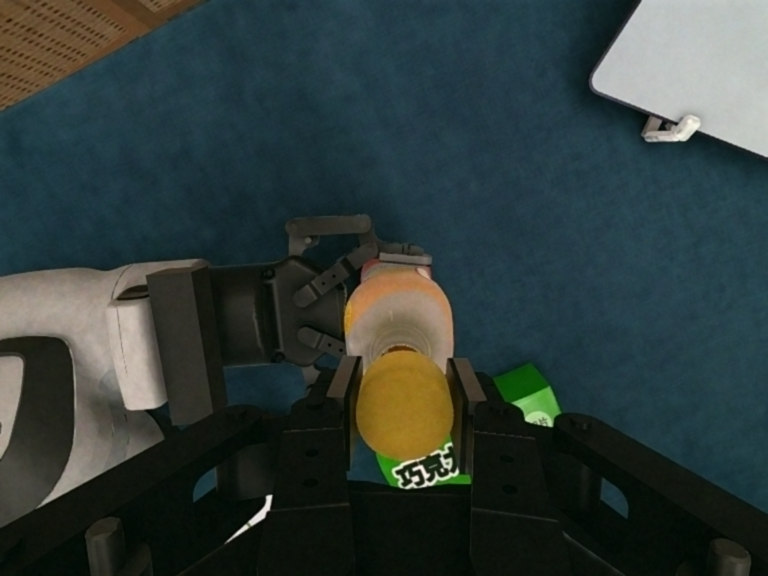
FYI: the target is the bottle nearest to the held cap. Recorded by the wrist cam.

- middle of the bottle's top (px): x=400, y=369
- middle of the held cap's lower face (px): x=404, y=392
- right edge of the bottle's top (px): x=429, y=367
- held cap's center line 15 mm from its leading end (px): x=404, y=412
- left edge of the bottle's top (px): x=372, y=371
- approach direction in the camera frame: [0.01, -0.20, 0.98]
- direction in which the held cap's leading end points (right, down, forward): [0.04, -0.18, 0.98]
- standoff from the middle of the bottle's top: 46 mm
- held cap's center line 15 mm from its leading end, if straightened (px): x=405, y=413
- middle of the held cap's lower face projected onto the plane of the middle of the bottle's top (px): x=401, y=348

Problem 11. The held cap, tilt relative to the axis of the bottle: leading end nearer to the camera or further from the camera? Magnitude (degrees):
further, 2°

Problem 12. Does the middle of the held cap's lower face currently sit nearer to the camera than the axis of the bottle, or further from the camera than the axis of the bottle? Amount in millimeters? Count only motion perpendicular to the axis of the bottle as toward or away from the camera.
nearer, 10 mm

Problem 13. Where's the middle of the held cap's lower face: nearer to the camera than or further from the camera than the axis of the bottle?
nearer
